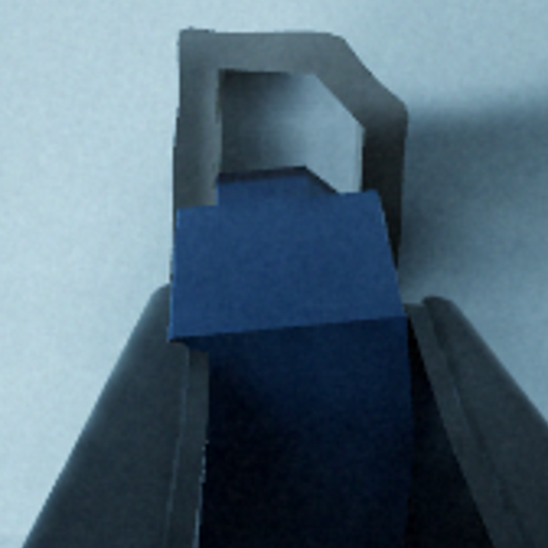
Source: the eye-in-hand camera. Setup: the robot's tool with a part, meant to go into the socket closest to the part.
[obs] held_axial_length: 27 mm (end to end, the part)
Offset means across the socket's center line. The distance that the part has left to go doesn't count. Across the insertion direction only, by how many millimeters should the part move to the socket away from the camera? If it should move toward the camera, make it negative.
-4 mm
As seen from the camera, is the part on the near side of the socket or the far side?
far
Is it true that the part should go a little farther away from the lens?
No
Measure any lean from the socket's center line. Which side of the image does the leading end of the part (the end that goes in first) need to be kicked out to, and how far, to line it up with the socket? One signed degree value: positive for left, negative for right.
-2°
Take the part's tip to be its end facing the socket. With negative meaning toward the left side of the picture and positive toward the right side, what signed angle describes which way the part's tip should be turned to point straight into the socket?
+2°
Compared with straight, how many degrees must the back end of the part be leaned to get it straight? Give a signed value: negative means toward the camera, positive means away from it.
-7°
